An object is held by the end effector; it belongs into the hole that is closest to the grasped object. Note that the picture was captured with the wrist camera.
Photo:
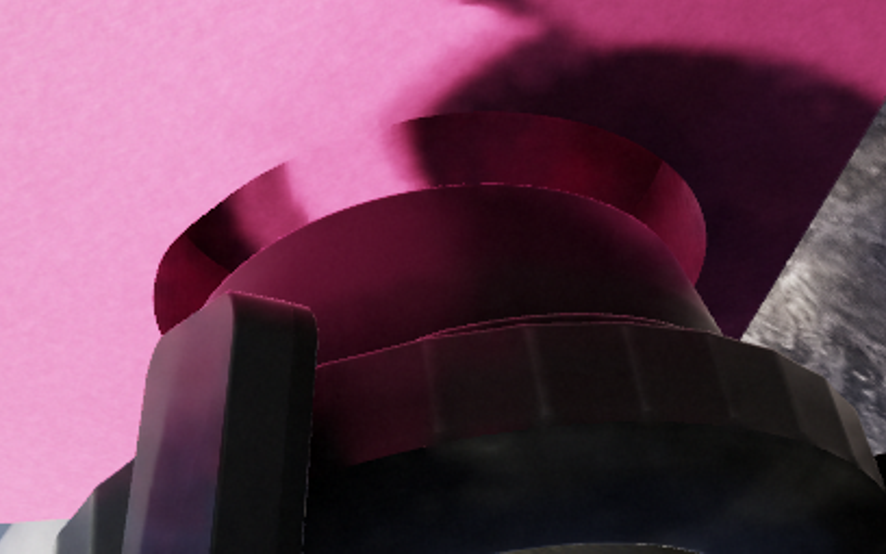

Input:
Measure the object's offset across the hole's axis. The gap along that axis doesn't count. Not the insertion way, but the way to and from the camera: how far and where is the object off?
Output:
3.1 mm too close to the camera

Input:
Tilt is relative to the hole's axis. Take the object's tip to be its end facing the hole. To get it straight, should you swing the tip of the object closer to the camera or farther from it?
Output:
closer

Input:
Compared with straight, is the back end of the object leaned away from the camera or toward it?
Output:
Toward the camera
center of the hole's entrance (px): (440, 292)
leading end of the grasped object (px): (445, 345)
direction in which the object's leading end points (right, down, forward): [-0.20, -0.71, 0.67]
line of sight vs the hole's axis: 57°
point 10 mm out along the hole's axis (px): (449, 356)
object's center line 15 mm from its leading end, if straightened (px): (459, 452)
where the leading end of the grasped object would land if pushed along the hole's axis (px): (436, 280)
